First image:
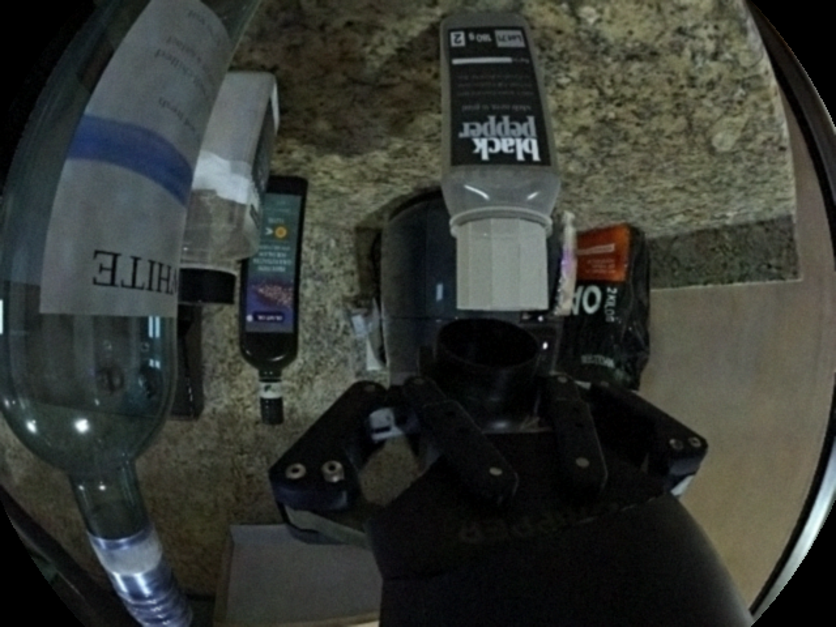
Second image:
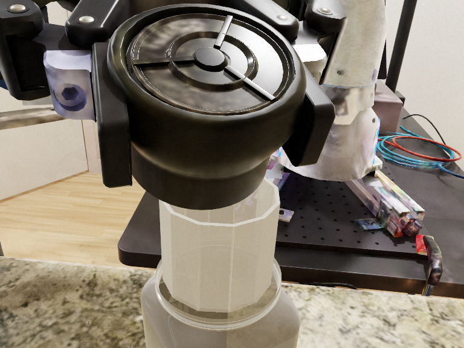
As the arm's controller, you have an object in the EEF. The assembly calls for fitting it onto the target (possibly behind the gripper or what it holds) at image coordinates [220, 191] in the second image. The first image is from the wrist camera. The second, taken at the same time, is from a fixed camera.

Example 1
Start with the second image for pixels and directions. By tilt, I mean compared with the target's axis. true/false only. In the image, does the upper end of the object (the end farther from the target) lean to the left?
false

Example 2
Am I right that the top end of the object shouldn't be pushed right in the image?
Yes

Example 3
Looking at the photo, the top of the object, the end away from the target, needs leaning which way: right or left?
left

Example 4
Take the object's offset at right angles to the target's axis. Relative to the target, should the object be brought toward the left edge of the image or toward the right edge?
It should be brought toward the right edge.

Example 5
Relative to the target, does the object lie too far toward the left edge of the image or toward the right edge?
It lies too far toward the left edge.

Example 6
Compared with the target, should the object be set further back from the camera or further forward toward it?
Further forward

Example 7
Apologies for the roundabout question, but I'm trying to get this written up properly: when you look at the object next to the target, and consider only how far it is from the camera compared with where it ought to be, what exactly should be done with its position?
Move it closer to the camera

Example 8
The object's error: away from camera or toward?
Away from the camera.

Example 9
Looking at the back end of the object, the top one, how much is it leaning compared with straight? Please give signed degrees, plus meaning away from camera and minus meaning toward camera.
-25°

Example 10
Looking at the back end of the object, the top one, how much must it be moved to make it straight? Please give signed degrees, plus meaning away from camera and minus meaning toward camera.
+25°

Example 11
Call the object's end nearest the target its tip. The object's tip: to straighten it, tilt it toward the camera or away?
Toward, by 25°.
